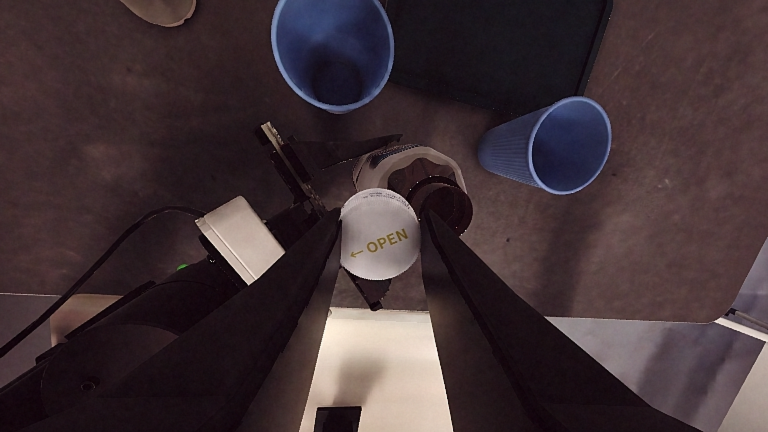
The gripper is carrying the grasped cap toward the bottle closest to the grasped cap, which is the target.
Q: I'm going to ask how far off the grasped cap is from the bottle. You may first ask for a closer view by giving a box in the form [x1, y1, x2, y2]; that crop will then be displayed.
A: [170, 60, 540, 430]
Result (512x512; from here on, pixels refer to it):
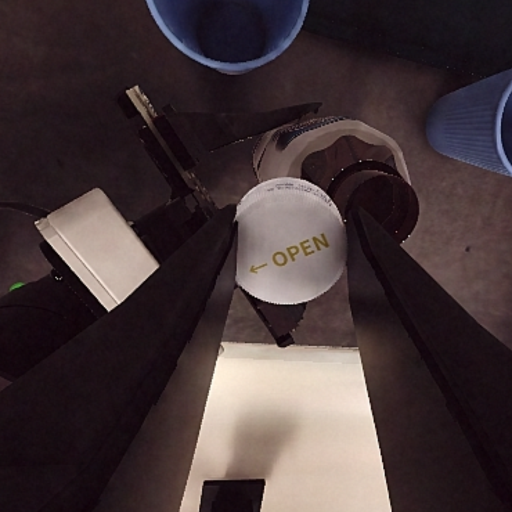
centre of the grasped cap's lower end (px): [286, 229]
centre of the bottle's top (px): [382, 214]
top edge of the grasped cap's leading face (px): [286, 177]
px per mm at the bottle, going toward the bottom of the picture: 3.2
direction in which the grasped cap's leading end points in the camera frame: [-0.03, -0.36, 0.93]
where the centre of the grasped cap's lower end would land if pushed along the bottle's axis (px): [283, 223]
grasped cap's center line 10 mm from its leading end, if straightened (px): [292, 240]

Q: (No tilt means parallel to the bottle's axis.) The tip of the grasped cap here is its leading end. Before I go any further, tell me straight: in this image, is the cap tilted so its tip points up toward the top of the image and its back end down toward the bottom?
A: Yes

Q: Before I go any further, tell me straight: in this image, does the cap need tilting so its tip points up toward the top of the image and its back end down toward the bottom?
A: No

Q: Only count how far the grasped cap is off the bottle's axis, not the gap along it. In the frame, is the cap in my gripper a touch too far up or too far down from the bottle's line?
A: down

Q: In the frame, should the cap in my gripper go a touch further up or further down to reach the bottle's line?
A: up

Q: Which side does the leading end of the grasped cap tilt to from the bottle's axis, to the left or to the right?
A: right

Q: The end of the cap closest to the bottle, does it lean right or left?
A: It leans right.
